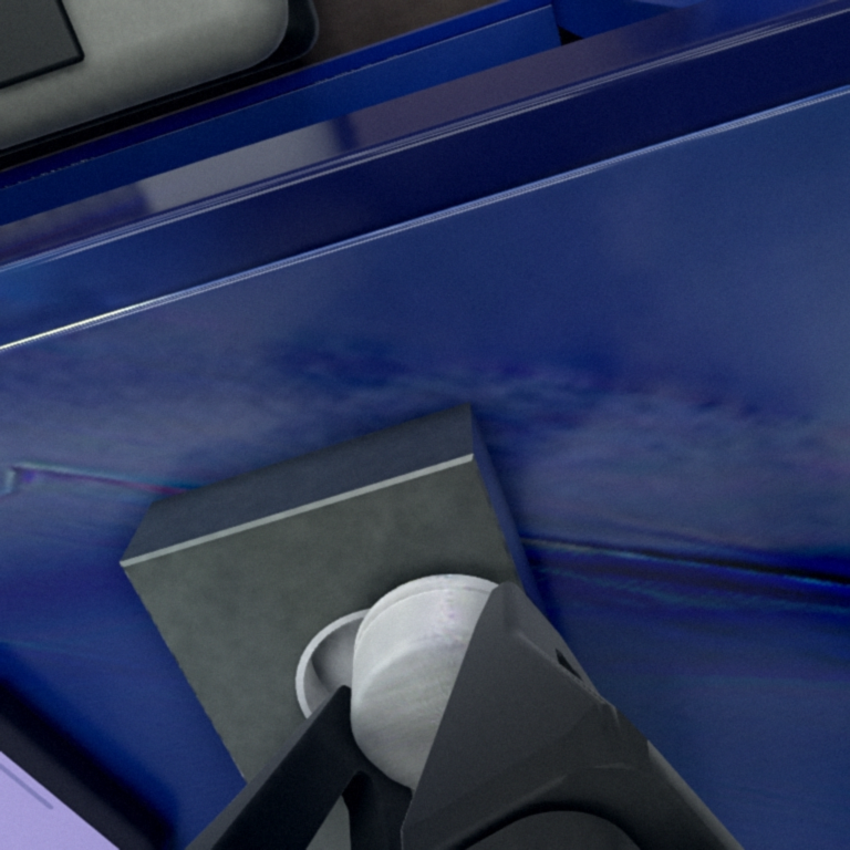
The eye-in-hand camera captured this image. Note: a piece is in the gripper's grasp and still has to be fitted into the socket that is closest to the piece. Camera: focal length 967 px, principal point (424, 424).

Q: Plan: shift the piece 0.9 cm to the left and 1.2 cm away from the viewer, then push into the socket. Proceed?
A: Yes. It's already straight, so go ahead.
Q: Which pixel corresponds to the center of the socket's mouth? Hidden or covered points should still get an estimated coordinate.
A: (394, 688)
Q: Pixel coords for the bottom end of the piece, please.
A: (448, 653)
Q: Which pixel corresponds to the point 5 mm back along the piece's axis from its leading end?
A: (450, 673)
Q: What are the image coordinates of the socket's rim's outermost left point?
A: (303, 685)
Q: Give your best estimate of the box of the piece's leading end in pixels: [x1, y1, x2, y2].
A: [354, 574, 543, 726]
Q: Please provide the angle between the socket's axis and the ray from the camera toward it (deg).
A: 41
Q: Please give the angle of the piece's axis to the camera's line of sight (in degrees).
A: 39
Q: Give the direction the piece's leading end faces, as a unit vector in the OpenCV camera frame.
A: [-0.01, -0.43, 0.90]
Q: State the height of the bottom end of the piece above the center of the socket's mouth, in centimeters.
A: 0.5
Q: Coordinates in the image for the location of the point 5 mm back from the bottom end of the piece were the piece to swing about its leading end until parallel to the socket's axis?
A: (449, 673)
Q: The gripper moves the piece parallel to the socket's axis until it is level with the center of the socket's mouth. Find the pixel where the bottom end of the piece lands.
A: (448, 634)
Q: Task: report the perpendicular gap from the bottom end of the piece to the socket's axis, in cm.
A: 1.5
